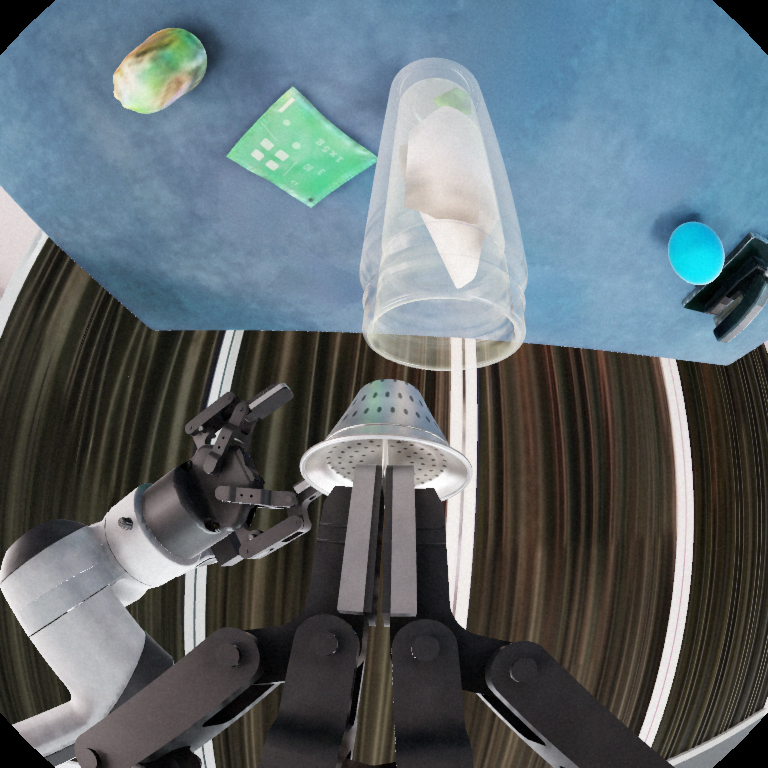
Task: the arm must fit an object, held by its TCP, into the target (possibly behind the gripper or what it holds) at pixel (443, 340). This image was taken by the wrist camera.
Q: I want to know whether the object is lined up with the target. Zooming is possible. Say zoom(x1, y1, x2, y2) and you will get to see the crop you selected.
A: zoom(230, 170, 590, 530)
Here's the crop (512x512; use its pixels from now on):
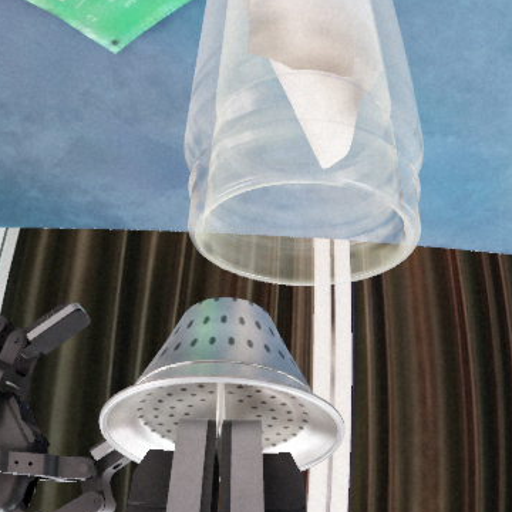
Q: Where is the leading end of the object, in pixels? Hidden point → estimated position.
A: (226,326)
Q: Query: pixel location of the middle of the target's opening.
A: (304,242)
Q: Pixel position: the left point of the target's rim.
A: (201,238)
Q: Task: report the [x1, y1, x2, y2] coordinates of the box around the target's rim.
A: [201, 185, 407, 282]
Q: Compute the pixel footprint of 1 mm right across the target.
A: 4.2
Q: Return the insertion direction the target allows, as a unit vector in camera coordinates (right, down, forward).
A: [0.08, -0.94, 0.34]
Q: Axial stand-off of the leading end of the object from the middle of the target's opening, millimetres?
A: 22 mm
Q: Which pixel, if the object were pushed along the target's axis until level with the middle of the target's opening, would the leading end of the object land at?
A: (233,236)
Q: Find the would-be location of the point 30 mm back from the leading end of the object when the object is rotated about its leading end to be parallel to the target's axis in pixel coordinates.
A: (215,465)
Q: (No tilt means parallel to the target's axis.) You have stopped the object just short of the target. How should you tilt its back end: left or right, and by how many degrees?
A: Left, 3.0°
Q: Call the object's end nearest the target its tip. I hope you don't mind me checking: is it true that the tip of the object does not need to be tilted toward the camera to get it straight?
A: No
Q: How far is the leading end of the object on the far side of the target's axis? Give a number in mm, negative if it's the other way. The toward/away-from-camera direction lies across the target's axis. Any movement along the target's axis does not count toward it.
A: -2
